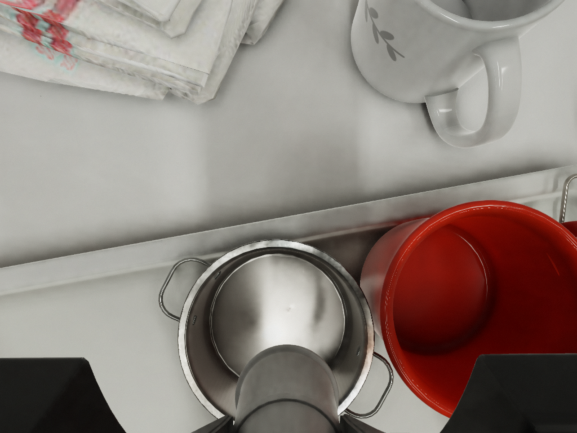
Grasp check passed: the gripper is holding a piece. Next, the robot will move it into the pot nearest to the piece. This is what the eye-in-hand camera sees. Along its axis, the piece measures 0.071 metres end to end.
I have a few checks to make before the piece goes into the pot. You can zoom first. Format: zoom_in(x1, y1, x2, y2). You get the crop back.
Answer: zoom_in(140, 73, 500, 433)
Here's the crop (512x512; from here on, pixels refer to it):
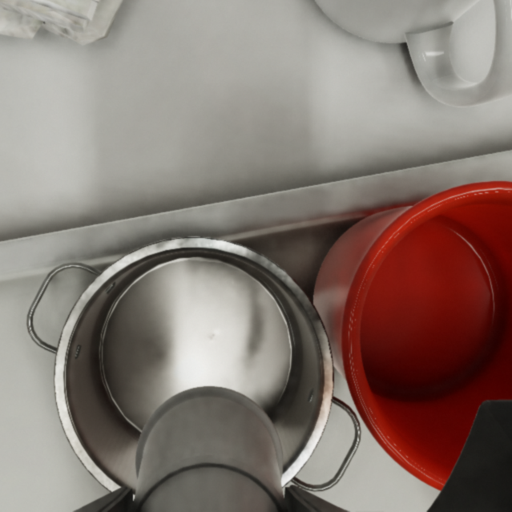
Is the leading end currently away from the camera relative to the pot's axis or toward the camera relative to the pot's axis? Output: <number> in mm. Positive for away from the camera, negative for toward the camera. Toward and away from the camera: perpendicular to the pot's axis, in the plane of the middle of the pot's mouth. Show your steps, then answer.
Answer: Leading end at (209, 458), pot at (193, 377)
Gap along the axis ≈ 19.7 mm
Pushed straight in, it lands at (209, 436)
Its miss has a component of 58.1 px away from the camera
Scale that way ≈ 2.89 px/mm
Offset = 58.1 / 2.89 = 20.1 mm
So: 20.1
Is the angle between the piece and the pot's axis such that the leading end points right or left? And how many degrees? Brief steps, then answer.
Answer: Leading end at (209, 458)
30 mm back along its center line: (209, 503)
If it were straight, that would be at (208, 504)
The difference has a component of 0.3 px right
At about 3.78 px/mm, that's 0.3 / 3.78 = 0.1 mm
Its rear end leans asin(0.1 / 30) = 0° that way
So: 0°
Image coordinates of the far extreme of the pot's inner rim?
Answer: (185, 509)
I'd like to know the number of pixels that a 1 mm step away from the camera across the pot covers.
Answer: 2.9
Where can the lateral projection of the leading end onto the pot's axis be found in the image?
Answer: (191, 393)
